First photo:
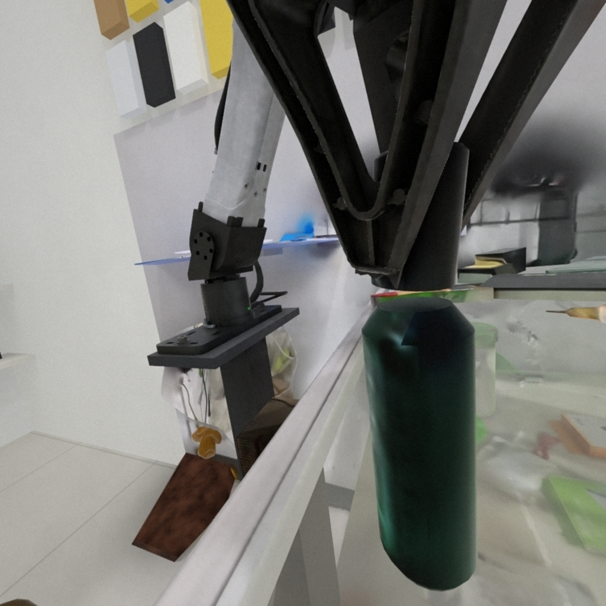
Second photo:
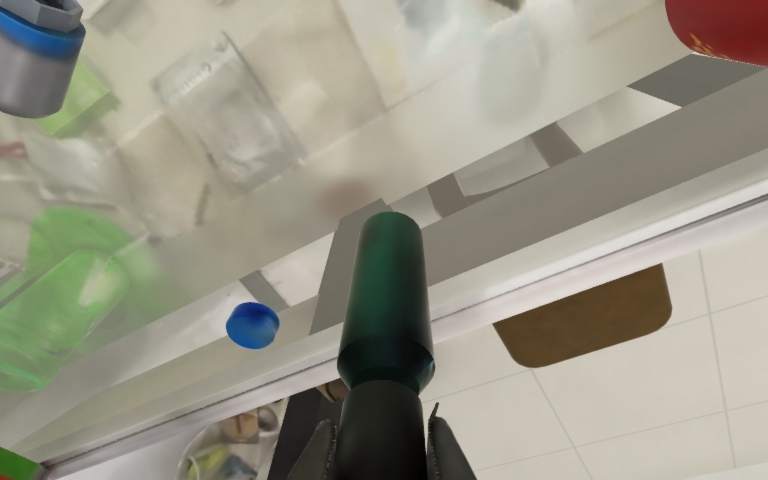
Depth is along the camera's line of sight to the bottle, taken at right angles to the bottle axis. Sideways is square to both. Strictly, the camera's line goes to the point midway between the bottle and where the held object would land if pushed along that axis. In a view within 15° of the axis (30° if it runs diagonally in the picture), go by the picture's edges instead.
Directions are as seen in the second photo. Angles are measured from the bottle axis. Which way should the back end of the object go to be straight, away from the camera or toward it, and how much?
Away from the camera, 7 degrees.
